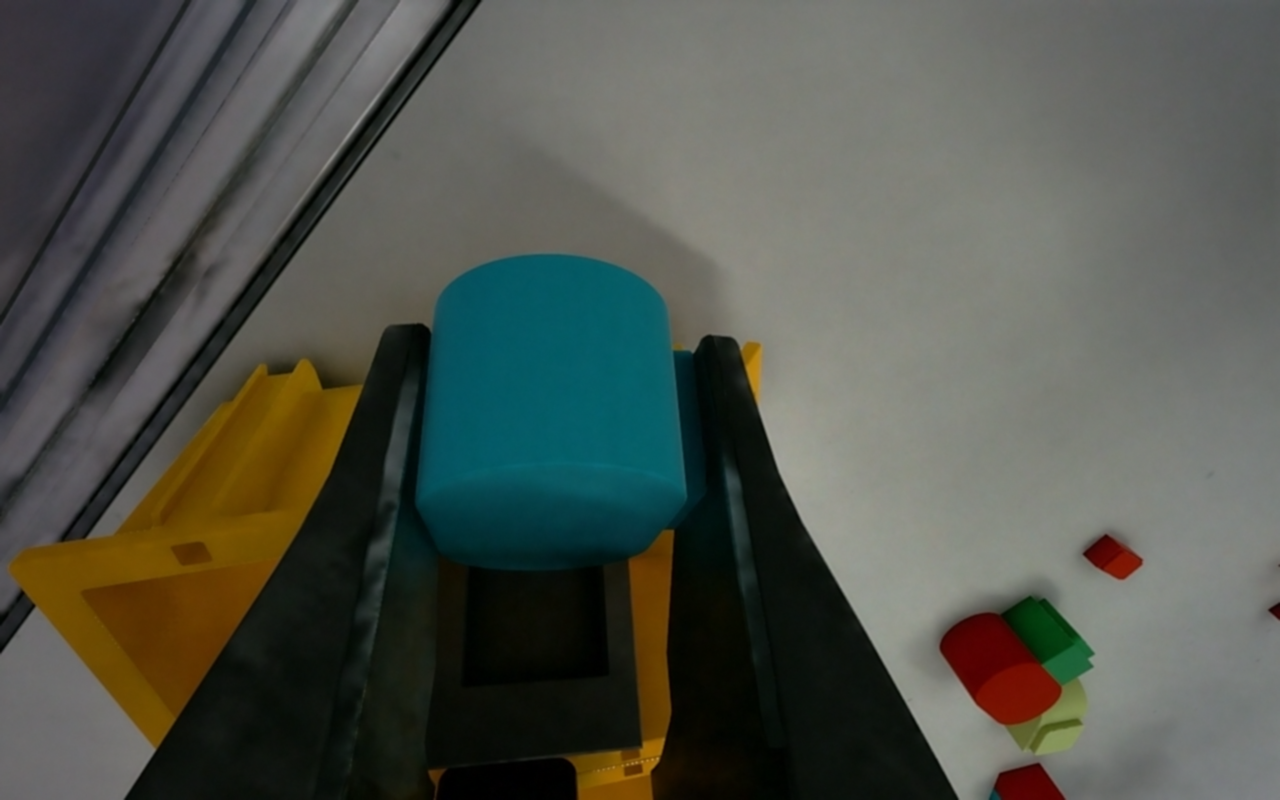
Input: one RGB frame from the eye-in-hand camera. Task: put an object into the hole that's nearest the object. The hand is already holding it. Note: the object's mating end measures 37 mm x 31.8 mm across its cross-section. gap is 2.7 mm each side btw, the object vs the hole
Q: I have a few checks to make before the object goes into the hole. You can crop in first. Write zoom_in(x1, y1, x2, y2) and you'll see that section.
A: zoom_in(320, 200, 920, 800)
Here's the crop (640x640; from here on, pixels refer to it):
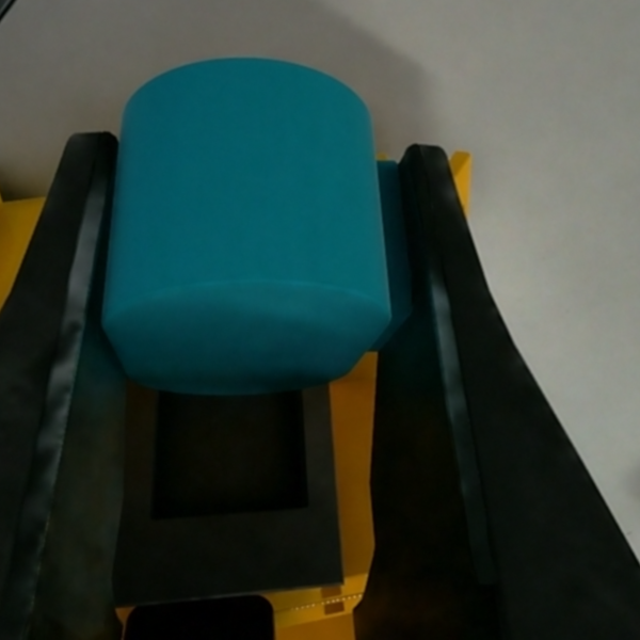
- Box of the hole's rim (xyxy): [149, 373, 308, 519]
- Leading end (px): (239, 317)
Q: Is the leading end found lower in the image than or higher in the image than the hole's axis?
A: Higher
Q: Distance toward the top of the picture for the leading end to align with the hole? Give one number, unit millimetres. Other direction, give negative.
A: -13.1
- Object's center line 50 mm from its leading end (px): (251, 210)
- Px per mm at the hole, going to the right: 3.6
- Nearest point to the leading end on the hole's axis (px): (243, 380)
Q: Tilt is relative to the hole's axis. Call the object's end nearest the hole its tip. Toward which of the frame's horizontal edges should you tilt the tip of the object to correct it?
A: Toward the bottom edge
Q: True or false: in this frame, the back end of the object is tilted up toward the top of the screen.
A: False
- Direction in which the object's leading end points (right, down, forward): [-0.17, 0.44, 0.88]
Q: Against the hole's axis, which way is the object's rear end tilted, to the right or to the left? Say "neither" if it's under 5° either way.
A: neither
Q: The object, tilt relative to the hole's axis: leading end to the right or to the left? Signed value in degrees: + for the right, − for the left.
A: 1
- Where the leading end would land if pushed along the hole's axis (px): (228, 394)
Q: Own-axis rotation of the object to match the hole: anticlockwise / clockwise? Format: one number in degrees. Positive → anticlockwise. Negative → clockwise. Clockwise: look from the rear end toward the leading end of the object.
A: 1
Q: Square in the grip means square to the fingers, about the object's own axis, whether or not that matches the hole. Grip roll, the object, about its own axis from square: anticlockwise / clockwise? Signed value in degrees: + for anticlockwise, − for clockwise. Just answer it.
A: 1
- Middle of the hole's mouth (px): (230, 441)
